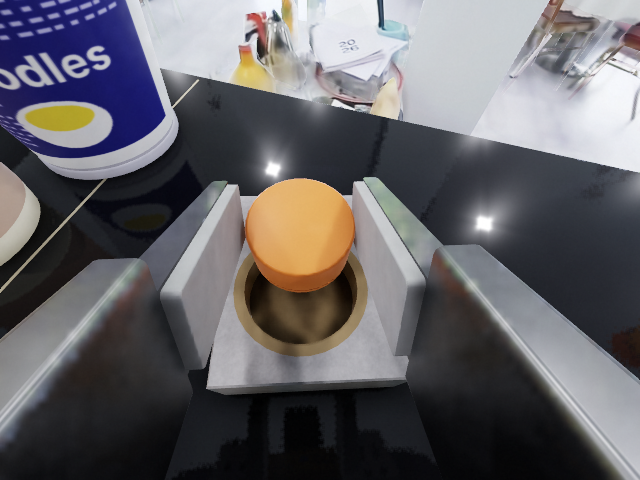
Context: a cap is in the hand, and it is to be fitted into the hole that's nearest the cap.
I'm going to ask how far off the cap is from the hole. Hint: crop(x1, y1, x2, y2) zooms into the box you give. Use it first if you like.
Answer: crop(160, 140, 400, 380)
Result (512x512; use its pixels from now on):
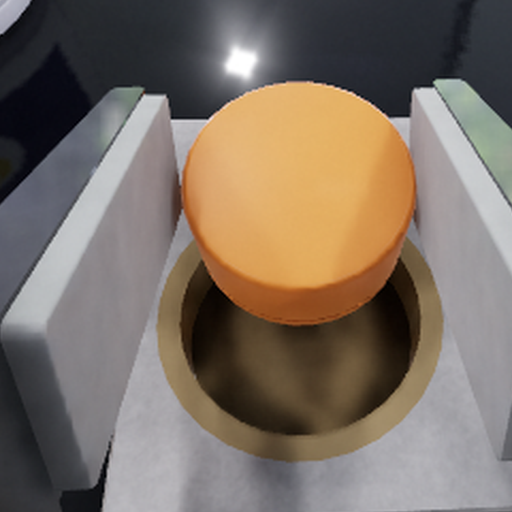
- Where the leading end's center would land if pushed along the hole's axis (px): (301, 240)
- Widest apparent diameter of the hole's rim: 241 px
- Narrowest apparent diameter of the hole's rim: 224 px
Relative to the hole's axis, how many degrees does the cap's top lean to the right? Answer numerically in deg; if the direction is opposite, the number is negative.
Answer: -0.5
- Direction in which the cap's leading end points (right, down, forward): [-0.05, 0.40, 0.92]
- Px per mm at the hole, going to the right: 6.4
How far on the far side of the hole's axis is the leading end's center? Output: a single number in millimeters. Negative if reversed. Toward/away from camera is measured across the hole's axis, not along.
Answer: 12.7
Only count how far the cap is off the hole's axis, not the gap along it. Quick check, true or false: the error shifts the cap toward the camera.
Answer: False
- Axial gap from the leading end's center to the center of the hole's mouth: 4.6 mm
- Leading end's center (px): (301, 226)
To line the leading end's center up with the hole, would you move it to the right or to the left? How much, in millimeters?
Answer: Left, 0.1 mm
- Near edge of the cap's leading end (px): (303, 326)
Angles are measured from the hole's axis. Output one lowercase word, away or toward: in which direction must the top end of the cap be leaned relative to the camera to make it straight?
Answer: away
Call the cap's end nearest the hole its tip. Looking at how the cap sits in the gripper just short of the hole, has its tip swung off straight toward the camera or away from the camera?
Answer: Its tip has swung 8.2° away from the camera.
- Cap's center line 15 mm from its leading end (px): (300, 185)
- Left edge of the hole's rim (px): (180, 314)
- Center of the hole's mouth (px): (301, 311)
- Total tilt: 8.2°
